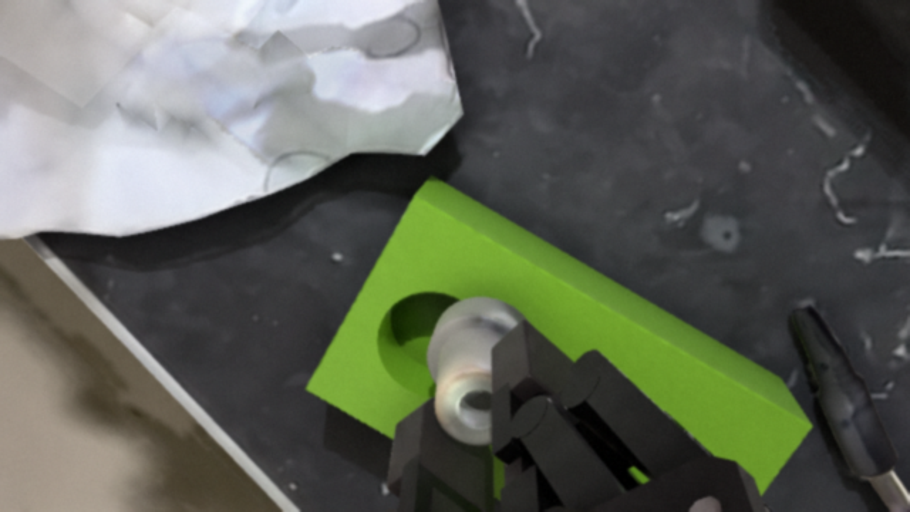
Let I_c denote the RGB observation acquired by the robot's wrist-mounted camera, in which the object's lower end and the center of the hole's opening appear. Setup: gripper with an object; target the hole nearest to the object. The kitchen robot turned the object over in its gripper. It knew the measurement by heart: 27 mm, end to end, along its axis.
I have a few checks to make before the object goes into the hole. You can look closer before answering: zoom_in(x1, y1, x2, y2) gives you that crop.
zoom_in(230, 102, 640, 512)
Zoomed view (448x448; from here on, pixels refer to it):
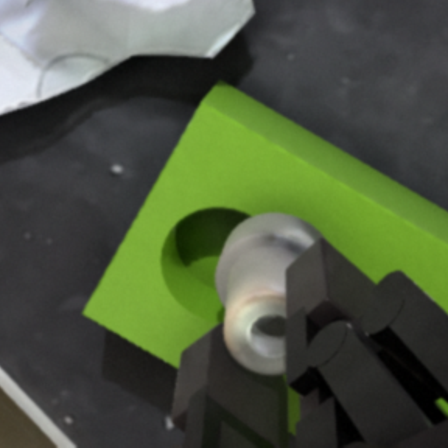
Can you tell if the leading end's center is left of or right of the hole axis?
right
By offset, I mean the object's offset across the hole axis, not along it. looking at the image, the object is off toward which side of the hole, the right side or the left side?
the right side
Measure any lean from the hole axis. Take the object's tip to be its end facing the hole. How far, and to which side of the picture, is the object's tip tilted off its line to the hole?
2.0° to the right
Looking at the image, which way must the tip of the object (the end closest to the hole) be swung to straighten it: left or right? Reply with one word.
left
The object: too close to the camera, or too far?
Too close
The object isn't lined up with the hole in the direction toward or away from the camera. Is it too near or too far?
Too near
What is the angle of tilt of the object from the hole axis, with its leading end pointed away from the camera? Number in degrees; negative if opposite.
-8.3
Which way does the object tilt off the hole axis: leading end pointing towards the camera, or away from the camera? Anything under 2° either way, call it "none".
towards
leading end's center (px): (278, 263)
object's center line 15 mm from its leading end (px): (266, 302)
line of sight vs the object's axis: 27.2°
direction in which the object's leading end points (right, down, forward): [0.17, -0.35, 0.92]
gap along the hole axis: 2.8 mm
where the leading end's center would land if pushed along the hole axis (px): (279, 258)
